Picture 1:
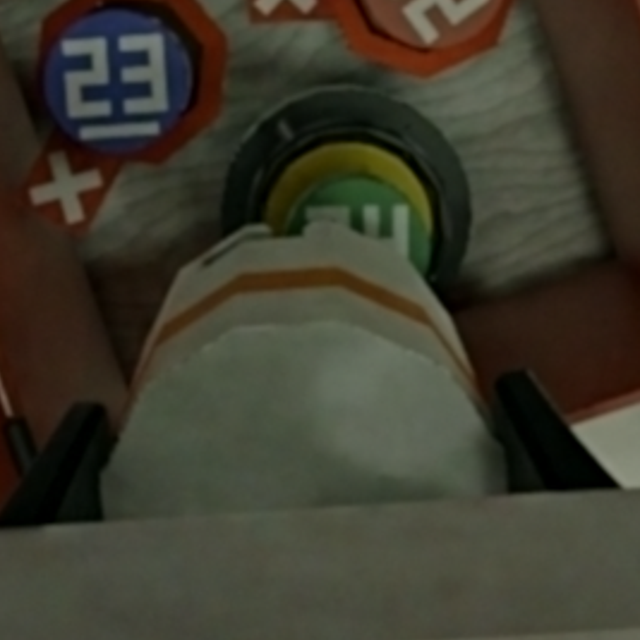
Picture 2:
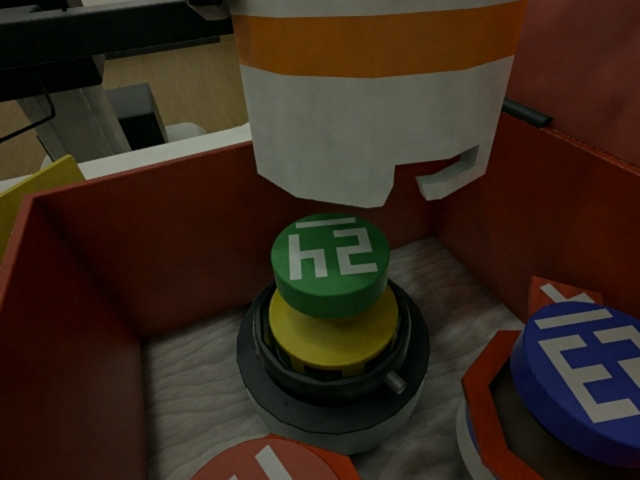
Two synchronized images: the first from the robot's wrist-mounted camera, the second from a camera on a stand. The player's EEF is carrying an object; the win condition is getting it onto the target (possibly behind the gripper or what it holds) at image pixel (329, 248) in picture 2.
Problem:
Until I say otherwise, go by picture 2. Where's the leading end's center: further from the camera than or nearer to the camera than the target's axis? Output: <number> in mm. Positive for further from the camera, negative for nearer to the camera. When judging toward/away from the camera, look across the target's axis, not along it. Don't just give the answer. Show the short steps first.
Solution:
Picture 2: leading end at (367, 148), target at (329, 248)
Picture 1: leading end at (300, 367), target at (357, 250)
Let g be the gap along the axis, d the offset away from picture 2's camera, and s the offset to the right in picture 2
s ≈ 10.5 mm
In picture 2 it looks 27.7 mm out along the axis: 0.72 g + 0.69 d - 0.05 s = 27.7
In picture 1 it looks 18.5 mm out along the axis: 0.26 g + 0.86 d - 0.44 s = 18.5
Solving: g = 18.9 mm, d = 21.2 mm
Final answer: 21.2
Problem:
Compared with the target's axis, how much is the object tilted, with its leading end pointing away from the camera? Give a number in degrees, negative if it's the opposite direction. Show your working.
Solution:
If it were straight, the object would be seen about 62° from end-on
It's seen about 67° from end-on
Its rear end leans 67 - 62 = 5° further from the camera, so its leading end points nearer to the camera
Final answer: -5
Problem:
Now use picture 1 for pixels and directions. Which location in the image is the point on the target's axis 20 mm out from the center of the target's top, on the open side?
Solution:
(365, 275)
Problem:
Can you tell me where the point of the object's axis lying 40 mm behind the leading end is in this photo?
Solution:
(304, 484)
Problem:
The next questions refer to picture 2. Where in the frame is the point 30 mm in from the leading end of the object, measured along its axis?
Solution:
(371, 26)
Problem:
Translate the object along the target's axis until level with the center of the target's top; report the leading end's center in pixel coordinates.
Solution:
(365, 202)
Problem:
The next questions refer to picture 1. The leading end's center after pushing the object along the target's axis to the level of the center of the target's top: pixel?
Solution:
(298, 335)
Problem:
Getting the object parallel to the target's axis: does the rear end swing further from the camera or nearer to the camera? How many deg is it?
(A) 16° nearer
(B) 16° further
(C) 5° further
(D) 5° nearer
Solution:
D
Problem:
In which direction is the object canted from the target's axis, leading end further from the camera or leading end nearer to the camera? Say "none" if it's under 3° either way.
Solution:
nearer
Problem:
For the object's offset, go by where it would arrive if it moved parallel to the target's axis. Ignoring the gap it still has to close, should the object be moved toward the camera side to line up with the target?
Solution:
Yes
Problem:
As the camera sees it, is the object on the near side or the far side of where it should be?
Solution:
the far side
